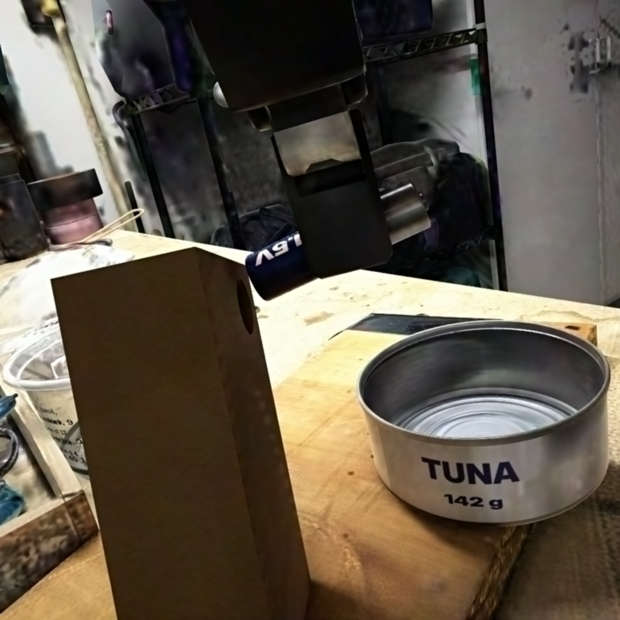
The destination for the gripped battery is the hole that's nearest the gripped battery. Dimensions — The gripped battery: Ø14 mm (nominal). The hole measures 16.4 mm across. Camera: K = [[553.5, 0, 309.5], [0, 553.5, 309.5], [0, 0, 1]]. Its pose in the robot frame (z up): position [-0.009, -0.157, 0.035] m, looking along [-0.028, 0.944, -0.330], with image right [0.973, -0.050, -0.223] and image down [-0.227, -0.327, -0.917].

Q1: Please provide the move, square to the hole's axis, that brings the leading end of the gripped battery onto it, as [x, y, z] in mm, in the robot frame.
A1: [0.1, 0.8, -7.3]

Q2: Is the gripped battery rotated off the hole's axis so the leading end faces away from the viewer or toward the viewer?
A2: away

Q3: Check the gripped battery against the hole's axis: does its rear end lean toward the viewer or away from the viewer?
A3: toward

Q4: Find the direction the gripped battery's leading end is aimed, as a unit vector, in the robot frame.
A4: [-0.97, 0.10, -0.23]

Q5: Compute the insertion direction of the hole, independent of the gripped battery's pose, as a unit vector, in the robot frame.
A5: [-1.00, 0.07, 0.00]

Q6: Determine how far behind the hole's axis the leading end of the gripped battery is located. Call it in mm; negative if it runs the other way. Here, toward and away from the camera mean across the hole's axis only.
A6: -2.8

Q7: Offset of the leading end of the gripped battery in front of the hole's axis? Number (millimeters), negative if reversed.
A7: 2.8

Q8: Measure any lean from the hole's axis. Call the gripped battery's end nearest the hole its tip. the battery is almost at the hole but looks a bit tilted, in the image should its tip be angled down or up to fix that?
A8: its tip should be angled up.

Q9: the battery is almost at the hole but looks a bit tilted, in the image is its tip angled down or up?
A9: its tip is angled down.

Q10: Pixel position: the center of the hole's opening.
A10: (245, 306)

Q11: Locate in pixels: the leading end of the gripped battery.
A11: (256, 279)

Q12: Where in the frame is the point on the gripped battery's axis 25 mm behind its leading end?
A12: (337, 241)

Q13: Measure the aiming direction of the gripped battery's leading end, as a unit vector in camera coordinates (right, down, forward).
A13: [-0.89, 0.40, 0.20]

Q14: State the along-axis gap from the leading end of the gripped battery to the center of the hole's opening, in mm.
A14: 5.3

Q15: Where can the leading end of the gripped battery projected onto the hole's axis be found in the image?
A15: (263, 302)

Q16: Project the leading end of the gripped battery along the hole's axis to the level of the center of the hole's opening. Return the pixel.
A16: (238, 283)

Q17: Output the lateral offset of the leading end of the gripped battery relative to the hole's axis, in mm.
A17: 7.3
